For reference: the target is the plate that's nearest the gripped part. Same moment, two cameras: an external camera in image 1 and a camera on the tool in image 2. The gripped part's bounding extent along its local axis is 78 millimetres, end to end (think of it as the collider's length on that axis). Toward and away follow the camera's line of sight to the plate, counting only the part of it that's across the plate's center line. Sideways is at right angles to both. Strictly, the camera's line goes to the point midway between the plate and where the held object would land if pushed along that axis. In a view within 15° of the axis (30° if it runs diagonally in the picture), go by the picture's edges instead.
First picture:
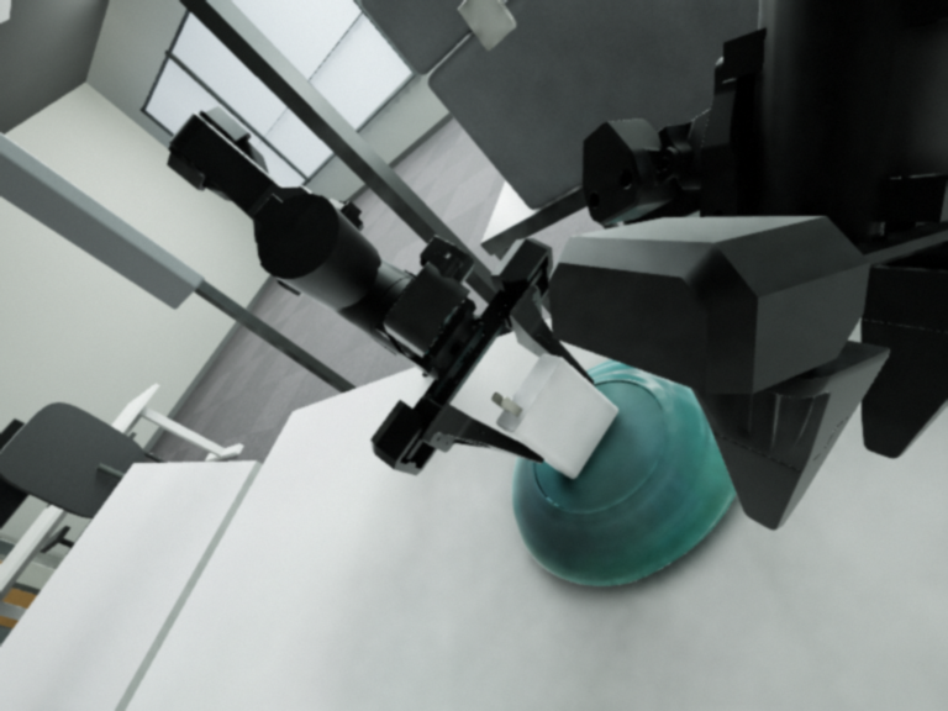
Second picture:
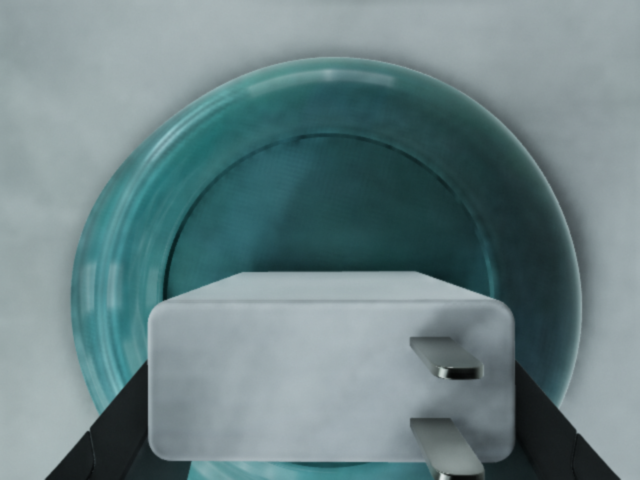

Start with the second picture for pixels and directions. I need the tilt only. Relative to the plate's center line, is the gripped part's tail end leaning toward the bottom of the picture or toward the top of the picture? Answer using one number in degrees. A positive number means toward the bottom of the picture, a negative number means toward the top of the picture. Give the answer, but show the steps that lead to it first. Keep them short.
Leading end at (329,313)
50 mm back along its center line: (329,360)
If it were straight, that would be at (325,334)
The difference has a component of 26.0 px toward the bottom of the picture
At about 5.49 px/mm, that's 26.0 / 5.49 = 4.7 mm
Its tail end leans asin(4.7 / 50) = 5° that way, so its leading end points toward the top of the picture
Answer: 5
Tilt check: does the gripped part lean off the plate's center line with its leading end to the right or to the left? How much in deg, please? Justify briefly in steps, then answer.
Leading end at (329,313)
50 mm back along its center line: (329,360)
If it were straight, that would be at (325,334)
The difference has a component of 3.9 px to the right
At about 5.39 px/mm, that's 3.9 / 5.39 = 0.7 mm
Its tail end leans asin(0.7 / 50) = 1° that way, so its leading end points to the left
Answer: Left, 1°
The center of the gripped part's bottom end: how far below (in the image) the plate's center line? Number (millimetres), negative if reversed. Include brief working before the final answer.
Leading end at (329,313), plate at (329,293)
Gap along the axis ≈ 1.9 mm
Pushed straight on, it lands at (329,313)
Its miss has a component of 19.5 px toward the bottom of the picture
Scale that way ≈ 3.27 px/mm
Offset = 19.5 / 3.27 = 6.0 mm
Answer: 6.0
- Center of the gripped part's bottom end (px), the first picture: (586,439)
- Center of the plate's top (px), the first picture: (593,443)
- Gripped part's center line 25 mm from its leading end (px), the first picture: (564,420)
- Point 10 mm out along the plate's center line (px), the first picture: (585,436)
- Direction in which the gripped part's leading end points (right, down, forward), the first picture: [0.71, 0.58, 0.41]
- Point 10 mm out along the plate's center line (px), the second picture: (329,294)
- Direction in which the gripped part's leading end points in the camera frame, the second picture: [0.02, 0.00, 1.00]
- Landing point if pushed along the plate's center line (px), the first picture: (587,440)
